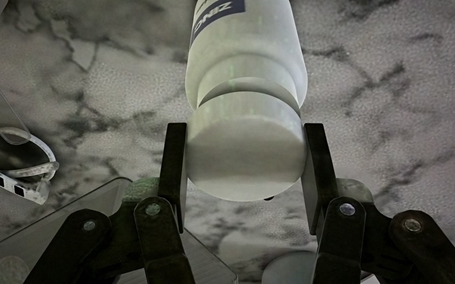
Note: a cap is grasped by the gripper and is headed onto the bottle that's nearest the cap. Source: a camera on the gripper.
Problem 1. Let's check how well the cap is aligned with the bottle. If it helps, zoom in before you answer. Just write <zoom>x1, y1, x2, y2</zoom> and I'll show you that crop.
<zoom>120, 40, 310, 230</zoom>
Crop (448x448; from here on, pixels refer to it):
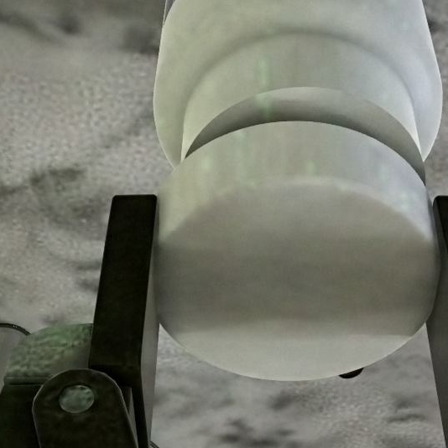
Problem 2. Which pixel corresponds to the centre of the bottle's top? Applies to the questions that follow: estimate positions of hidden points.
[302, 192]
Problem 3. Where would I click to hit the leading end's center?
[291, 231]
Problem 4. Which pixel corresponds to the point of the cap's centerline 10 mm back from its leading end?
[293, 274]
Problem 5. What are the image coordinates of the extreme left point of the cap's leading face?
[151, 238]
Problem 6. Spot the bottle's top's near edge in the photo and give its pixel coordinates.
[297, 86]
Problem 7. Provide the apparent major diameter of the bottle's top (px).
247
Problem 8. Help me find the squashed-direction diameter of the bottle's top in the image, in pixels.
196
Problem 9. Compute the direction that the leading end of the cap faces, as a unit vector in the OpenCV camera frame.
[-0.01, -0.69, 0.72]
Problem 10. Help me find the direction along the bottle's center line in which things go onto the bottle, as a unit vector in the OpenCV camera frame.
[0.00, -0.63, 0.77]
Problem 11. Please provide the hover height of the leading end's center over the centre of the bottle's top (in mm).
3
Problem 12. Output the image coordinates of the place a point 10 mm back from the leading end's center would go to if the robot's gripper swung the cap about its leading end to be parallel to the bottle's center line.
[293, 271]
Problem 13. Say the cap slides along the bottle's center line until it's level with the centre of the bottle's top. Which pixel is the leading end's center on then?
[291, 220]
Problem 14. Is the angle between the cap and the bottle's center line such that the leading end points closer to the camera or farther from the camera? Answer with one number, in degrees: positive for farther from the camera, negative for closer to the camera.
-4
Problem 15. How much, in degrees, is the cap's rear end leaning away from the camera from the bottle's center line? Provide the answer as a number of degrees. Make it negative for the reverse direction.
4
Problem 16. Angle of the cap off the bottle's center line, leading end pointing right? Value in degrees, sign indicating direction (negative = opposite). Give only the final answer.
0
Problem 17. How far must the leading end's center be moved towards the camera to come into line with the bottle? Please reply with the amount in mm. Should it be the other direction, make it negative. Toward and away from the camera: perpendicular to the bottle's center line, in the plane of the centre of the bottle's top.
6
